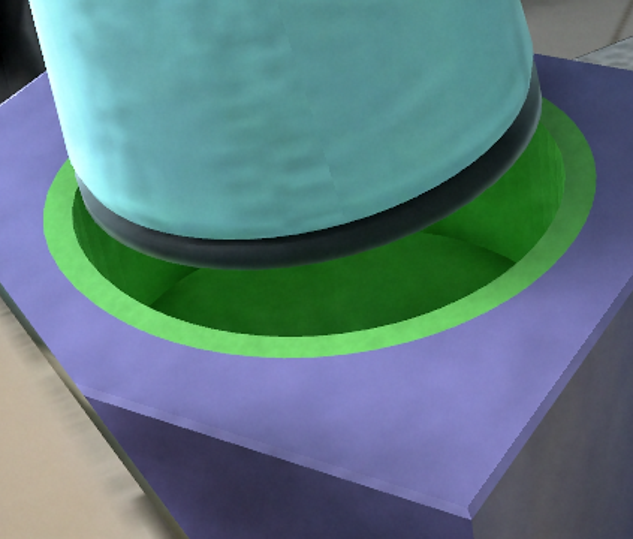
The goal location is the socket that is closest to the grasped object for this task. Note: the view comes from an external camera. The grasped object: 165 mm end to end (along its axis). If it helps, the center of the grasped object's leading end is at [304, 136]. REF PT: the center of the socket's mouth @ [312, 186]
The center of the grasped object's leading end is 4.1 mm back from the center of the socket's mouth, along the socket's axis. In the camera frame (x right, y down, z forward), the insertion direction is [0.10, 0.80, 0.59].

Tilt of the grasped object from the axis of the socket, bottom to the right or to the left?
Right

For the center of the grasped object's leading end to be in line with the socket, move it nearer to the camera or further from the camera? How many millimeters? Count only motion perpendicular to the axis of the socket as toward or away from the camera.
Nearer, 7.6 mm

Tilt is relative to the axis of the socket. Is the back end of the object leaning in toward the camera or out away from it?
away
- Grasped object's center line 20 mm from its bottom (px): [269, 18]
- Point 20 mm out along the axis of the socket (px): [293, 67]
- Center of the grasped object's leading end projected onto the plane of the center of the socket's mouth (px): [307, 159]
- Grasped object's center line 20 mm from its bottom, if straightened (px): [284, 17]
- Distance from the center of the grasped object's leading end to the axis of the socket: 7.6 mm
